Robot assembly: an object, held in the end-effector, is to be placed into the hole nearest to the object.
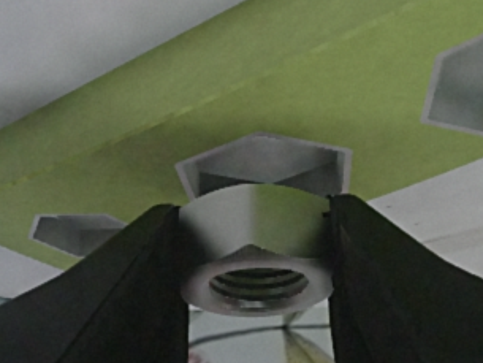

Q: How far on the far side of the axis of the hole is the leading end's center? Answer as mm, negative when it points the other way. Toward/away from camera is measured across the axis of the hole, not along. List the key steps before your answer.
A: Leading end at (254,222), hole at (266,180)
Gap along the axis ≈ 11.4 mm
Pushed straight in, it lands at (251,159)
Its miss has a component of 22.6 px toward the camera
Scale that way ≈ 2.67 px/mm
Offset = 22.6 / 2.67 = 8.5 mm
Answer: -8.5

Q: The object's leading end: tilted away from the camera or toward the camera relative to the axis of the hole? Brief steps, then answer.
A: If it were straight, the object would be seen about 67° from end-on
It's seen about 61° from end-on
Its tail end leans 67 - 61 = 6° toward the camera, so its leading end points away from the camera
Answer: away

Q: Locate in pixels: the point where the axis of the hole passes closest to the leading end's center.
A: (271,240)
